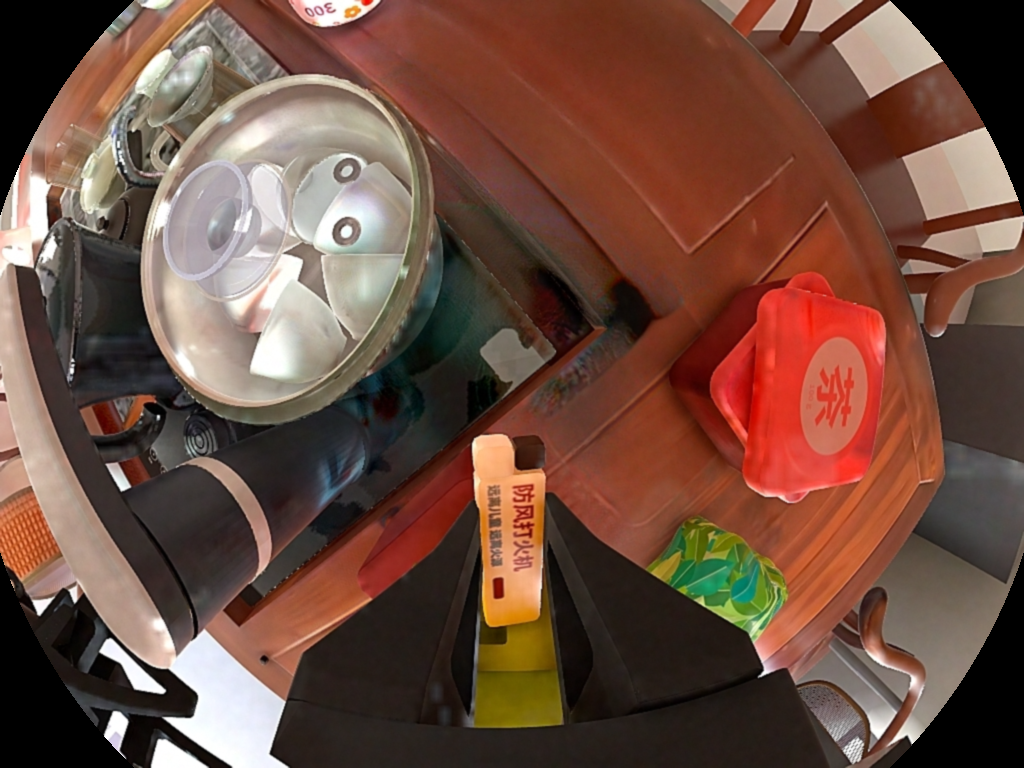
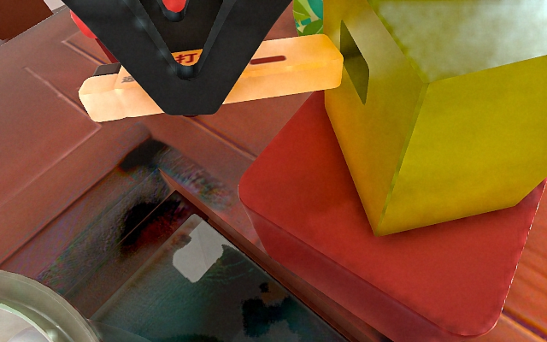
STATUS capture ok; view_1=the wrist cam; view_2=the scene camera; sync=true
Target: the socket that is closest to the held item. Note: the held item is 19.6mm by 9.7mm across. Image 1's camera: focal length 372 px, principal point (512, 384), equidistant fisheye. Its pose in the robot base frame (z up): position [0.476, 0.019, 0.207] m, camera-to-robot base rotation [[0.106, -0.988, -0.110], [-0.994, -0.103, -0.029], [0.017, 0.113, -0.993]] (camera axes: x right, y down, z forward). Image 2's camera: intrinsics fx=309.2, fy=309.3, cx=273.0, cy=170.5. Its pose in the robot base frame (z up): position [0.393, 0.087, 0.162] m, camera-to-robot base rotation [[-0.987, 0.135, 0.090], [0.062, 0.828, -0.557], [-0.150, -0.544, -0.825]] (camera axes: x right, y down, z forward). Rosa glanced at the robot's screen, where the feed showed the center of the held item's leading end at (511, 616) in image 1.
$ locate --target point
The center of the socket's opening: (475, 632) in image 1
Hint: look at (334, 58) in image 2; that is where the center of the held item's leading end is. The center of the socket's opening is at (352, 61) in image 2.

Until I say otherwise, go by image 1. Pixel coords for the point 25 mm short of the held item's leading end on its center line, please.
(510, 569)
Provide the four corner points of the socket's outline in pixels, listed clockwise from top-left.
(446, 619), (507, 621), (507, 644), (441, 642)
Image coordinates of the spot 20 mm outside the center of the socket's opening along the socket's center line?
(472, 590)
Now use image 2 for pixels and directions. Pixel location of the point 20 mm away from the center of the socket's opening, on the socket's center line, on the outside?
(278, 79)
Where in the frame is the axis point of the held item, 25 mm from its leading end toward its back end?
(254, 69)
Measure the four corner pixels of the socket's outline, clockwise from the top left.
(340, 16), (370, 69), (365, 108), (339, 56)
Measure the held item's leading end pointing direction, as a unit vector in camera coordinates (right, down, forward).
[0.98, -0.16, 0.08]
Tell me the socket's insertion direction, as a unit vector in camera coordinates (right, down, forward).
[0.97, -0.23, -0.03]
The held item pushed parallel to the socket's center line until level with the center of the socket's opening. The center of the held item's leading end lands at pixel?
(337, 58)
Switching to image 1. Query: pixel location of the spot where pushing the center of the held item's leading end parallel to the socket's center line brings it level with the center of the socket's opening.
(511, 618)
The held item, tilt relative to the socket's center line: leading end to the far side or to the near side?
far side
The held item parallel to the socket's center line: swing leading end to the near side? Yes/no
yes
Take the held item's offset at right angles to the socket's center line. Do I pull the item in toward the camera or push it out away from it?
Pull it in toward the camera, 7 mm.
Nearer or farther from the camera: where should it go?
nearer
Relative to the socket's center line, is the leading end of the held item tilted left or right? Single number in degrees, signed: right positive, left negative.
0.7
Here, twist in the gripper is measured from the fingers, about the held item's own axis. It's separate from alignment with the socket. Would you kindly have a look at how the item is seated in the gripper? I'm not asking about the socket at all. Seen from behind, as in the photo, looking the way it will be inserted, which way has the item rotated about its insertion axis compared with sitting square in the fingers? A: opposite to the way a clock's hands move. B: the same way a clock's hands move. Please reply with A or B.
A
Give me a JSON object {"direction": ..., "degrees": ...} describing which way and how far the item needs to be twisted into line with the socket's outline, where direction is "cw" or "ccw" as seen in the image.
{"direction": "cw", "degrees": 10.9}
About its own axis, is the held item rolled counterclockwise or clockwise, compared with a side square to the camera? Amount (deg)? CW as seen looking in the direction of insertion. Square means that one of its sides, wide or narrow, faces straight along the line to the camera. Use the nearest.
11.1° counterclockwise
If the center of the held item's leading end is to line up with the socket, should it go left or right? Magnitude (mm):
13 mm left
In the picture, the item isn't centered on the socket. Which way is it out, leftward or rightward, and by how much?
Rightward, 13 mm
